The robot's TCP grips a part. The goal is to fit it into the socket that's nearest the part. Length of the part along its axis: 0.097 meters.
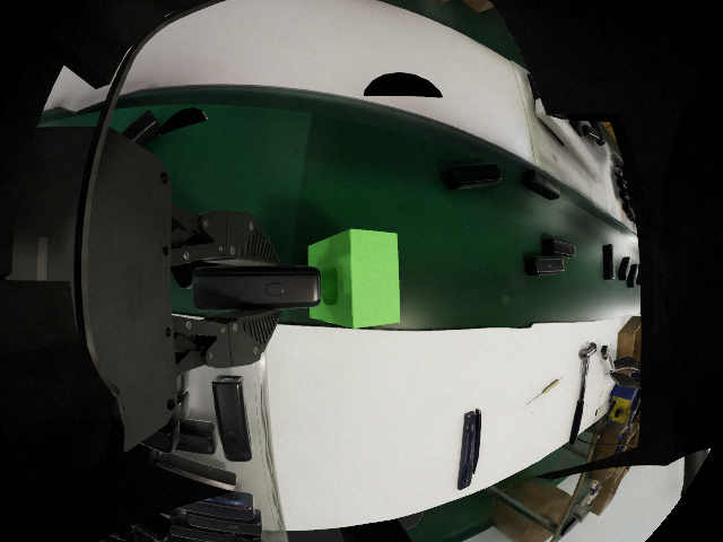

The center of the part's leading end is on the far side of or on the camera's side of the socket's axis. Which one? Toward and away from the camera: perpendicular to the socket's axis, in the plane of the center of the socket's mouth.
camera's side
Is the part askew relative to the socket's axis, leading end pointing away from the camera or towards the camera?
towards
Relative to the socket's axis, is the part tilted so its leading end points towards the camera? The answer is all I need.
yes
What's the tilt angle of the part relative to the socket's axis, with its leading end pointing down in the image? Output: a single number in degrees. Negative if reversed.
-0.3
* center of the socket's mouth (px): (329, 285)
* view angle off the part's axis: 76.3°
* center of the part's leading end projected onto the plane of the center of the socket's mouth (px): (336, 285)
